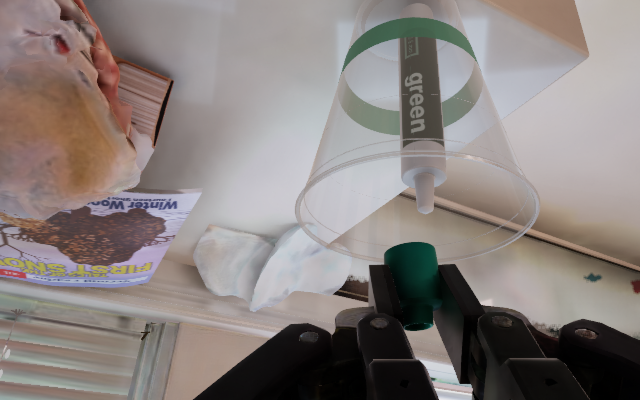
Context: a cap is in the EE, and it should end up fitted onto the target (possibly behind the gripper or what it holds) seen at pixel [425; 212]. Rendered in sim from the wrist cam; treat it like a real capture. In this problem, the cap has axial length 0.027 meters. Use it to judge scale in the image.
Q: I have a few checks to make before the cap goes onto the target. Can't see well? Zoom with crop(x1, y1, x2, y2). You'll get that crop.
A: crop(300, 140, 500, 340)
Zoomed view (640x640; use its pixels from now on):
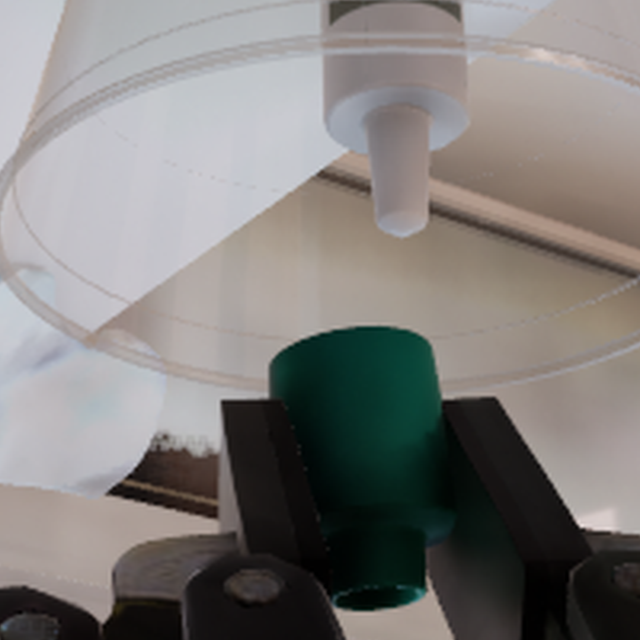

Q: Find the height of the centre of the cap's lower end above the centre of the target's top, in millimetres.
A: 17.8 mm

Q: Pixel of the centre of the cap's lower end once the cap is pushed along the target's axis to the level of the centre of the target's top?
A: (345, 216)

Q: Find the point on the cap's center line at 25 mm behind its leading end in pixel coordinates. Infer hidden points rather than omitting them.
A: (373, 577)

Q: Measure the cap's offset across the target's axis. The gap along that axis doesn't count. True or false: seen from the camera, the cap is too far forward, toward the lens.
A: True

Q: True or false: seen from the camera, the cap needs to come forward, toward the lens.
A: False

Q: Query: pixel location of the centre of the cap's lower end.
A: (348, 356)

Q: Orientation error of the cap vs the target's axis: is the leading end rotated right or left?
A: Left

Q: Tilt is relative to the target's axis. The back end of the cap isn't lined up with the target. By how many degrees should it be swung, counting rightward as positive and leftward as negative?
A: -4°

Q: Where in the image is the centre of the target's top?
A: (402, 233)

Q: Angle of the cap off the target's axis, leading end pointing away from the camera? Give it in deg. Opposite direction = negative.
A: 1

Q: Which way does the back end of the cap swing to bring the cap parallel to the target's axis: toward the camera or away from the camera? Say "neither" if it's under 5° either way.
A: neither

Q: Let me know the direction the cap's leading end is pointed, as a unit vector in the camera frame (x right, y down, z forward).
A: [0.00, -0.86, 0.52]

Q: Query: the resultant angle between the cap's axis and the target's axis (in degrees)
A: 5°
